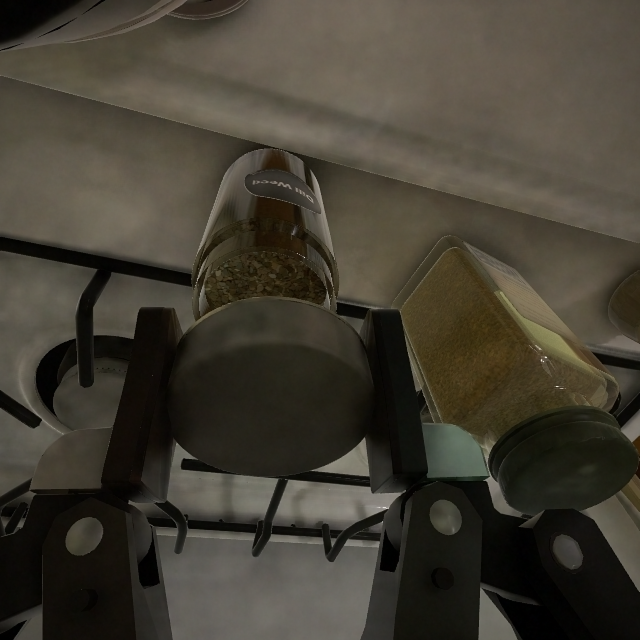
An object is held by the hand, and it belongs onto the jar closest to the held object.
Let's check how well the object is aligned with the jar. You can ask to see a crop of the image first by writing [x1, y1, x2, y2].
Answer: [70, 180, 390, 500]
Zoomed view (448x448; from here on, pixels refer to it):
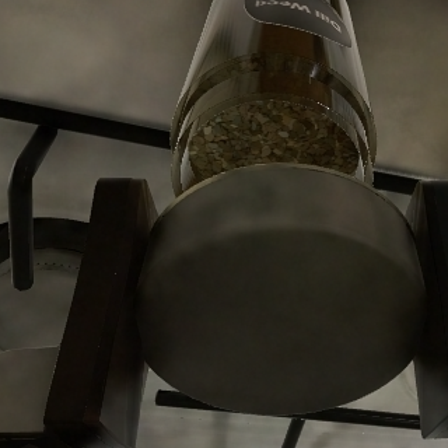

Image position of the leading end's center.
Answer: (284, 271)

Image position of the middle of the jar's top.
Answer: (273, 183)

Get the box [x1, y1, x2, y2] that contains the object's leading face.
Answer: [144, 160, 417, 354]

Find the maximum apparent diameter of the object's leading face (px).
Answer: 274 px

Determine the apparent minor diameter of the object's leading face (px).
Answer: 193 px

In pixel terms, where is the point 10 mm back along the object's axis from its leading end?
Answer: (284, 317)

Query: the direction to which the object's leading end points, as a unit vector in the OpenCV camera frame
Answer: [-0.08, -0.62, 0.78]

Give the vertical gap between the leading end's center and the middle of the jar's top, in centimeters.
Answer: 2.2 cm

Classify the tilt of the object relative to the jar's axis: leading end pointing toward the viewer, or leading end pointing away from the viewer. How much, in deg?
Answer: toward, 3°

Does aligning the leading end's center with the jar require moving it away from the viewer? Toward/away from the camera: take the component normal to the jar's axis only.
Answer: no

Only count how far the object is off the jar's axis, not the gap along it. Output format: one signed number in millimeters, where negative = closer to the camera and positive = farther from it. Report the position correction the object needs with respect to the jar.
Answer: -2

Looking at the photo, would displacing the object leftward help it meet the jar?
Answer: Yes

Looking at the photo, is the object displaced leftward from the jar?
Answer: No
